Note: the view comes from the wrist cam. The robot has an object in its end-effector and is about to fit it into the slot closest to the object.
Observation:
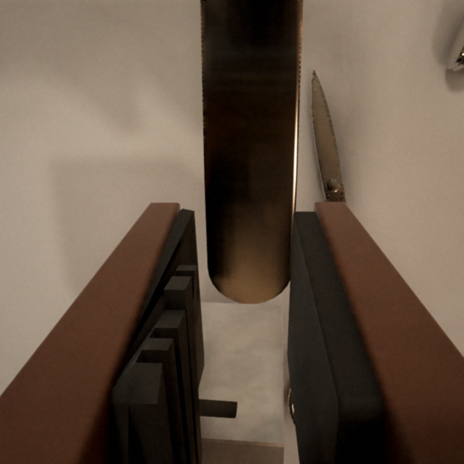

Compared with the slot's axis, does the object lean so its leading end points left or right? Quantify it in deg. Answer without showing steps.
0°
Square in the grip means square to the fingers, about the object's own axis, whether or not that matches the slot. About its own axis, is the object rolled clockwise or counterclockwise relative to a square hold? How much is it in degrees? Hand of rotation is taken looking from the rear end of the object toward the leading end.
clockwise, 1°
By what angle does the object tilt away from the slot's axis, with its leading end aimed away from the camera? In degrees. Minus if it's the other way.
1
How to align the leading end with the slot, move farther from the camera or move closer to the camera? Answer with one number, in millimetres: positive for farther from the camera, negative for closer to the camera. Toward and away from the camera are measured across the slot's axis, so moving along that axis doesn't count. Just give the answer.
-3
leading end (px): (249, 300)
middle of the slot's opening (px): (194, 407)
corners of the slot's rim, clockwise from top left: (155, 396), (238, 401), (236, 418), (149, 412)
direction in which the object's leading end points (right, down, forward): [0.01, 0.90, 0.43]
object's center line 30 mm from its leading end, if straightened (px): (250, 98)
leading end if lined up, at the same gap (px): (188, 312)
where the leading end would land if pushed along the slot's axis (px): (249, 392)
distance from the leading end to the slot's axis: 10 mm
